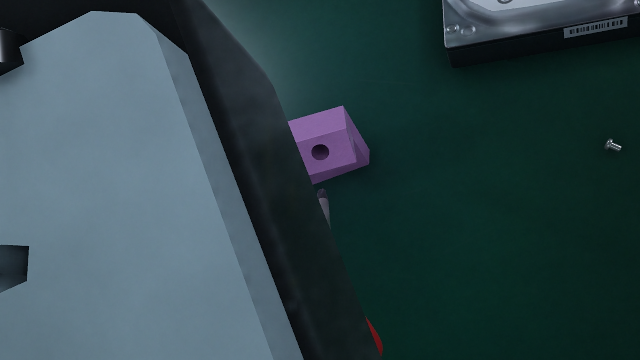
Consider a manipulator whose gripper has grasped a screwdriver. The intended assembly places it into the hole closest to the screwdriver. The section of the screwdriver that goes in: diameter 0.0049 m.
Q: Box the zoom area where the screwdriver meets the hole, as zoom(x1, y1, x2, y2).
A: zoom(270, 130, 380, 240)
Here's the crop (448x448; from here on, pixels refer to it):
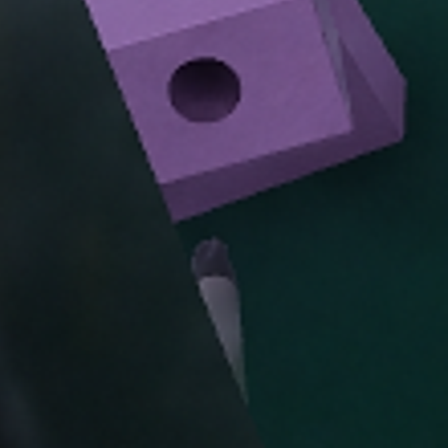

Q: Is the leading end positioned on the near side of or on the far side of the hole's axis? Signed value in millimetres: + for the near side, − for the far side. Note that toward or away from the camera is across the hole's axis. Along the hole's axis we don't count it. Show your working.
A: Leading end at [211, 243], hole at [204, 90]
Gap along the axis ≈ 21.9 mm
Pushed straight in, it lands at [206, 151]
Its miss has a component of 60.7 px to the far side
Scale that way ≈ 7.93 px/mm
Offset = 60.7 / 7.93 = 7.7 mm
So: -7.7

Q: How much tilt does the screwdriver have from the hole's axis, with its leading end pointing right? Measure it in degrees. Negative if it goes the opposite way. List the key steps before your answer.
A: Leading end at [211, 243]
10 mm back along its center line: [213, 281]
If it were straight, that would be at [214, 289]
The difference has a component of 0.8 px left
At about 9.69 px/mm, that's 0.8 / 9.69 = 0.1 mm
Its rear end leans asin(0.1 / 10) = 1° that way, so its leading end points right
So: 1

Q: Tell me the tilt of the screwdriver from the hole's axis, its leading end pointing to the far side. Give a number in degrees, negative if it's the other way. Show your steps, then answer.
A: If it were straight, the screwdriver would be seen about 29° from end-on
It's seen about 23° from end-on
Its rear end leans 29 - 23 = 6° to the near side, so its leading end points to the far side
So: 6

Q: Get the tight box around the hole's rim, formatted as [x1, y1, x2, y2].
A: [167, 57, 241, 123]

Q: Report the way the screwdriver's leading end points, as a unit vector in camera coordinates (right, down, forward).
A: [-0.01, -0.38, 0.93]
